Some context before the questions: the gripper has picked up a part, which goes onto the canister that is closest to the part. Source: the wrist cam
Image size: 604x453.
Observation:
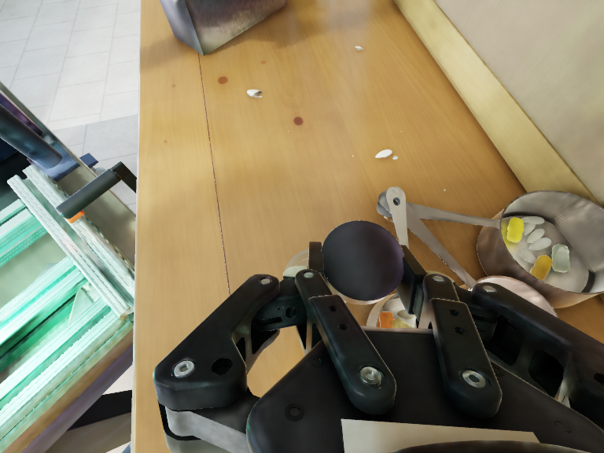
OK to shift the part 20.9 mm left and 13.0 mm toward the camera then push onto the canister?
Yes. It's already straight, so go ahead.

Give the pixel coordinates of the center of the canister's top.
(316, 279)

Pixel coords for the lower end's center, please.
(358, 264)

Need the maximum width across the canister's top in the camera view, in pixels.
67 px

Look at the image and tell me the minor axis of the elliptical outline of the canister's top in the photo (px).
64 px

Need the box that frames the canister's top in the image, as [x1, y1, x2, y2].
[282, 248, 349, 313]

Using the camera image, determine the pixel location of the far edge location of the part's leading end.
(366, 230)

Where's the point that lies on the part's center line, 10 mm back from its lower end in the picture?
(362, 258)

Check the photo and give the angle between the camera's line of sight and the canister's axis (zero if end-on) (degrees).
15°

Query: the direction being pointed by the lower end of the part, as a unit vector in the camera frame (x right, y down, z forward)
[0.01, 0.42, 0.91]

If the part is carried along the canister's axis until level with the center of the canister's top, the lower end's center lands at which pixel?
(356, 268)

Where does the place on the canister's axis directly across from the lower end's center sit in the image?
(316, 275)
